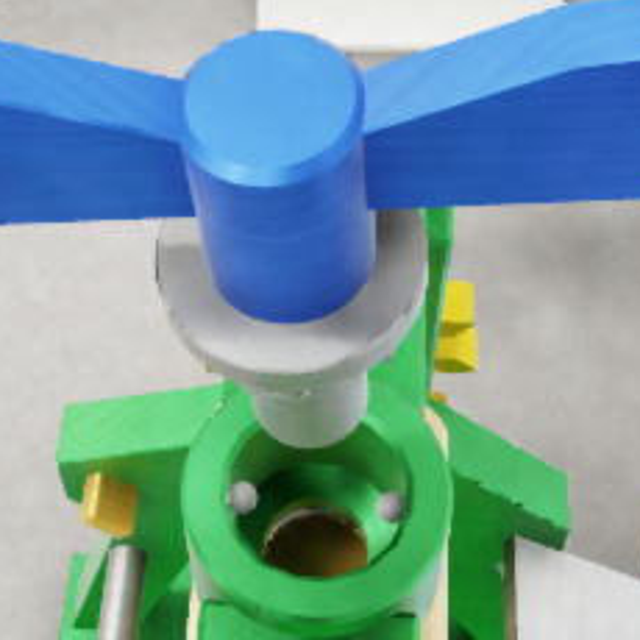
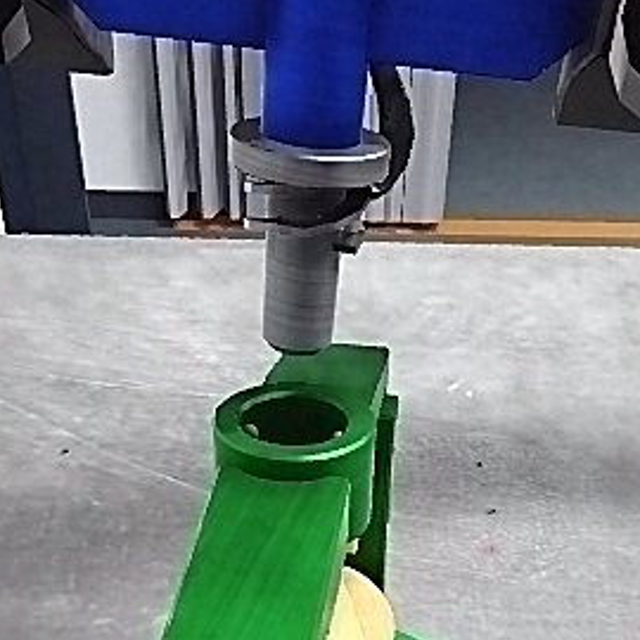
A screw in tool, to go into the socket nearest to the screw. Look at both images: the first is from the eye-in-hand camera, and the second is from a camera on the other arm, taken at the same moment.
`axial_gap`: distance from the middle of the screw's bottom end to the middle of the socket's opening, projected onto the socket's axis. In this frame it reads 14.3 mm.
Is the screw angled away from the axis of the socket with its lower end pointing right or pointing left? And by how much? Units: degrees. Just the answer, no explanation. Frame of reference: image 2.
4° left
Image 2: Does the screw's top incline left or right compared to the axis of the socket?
right
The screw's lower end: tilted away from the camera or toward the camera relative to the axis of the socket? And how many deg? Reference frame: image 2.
1° toward
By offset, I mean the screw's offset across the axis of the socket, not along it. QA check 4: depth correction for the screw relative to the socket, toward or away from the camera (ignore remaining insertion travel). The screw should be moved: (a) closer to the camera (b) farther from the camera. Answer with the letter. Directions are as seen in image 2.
b
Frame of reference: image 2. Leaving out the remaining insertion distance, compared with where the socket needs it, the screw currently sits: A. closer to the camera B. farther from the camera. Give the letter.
A
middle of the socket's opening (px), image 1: (316, 487)
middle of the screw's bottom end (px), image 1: (310, 400)
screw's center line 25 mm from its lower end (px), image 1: (294, 279)
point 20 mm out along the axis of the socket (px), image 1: (319, 403)
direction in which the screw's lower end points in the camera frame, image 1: [0.08, 0.58, 0.81]
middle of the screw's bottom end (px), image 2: (296, 345)
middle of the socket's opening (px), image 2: (294, 417)
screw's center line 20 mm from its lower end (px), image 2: (305, 213)
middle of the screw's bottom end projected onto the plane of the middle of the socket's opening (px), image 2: (296, 426)
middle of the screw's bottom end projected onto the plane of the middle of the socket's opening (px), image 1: (309, 460)
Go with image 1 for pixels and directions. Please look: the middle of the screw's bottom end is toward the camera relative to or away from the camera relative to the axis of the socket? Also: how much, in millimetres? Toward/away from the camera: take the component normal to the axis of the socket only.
3.3 mm away
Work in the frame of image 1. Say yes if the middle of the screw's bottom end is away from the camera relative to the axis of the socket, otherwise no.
yes
